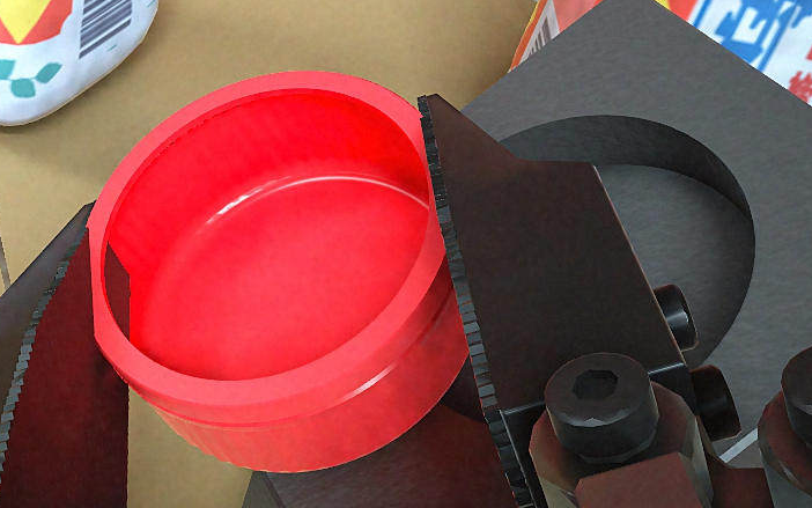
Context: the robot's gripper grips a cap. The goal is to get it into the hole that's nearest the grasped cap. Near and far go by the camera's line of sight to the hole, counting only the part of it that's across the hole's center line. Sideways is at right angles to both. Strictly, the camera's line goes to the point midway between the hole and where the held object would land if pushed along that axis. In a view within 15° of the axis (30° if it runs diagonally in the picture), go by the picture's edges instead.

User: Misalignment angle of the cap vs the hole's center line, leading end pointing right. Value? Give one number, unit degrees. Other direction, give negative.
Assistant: -7
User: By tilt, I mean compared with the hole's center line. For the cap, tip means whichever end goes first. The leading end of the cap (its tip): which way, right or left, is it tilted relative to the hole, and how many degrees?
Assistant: Left, 7°
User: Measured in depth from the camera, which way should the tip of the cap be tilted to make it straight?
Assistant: Toward the camera
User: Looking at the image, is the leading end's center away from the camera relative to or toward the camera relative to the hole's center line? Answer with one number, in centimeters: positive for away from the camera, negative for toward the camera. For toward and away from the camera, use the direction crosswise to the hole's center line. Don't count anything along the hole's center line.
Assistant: -0.1
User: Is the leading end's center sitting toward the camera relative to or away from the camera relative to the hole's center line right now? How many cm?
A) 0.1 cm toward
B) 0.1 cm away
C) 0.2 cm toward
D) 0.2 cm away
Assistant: A
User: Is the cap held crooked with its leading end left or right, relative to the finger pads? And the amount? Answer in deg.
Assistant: 0°
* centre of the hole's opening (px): (560, 261)
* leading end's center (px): (311, 311)
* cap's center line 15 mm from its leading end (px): (267, 238)
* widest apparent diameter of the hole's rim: 379 px
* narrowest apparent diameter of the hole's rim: 300 px
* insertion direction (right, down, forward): [0.46, 0.61, 0.65]
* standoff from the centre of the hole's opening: 1.9 cm
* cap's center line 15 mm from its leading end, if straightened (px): (246, 235)
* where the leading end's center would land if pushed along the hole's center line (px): (379, 393)
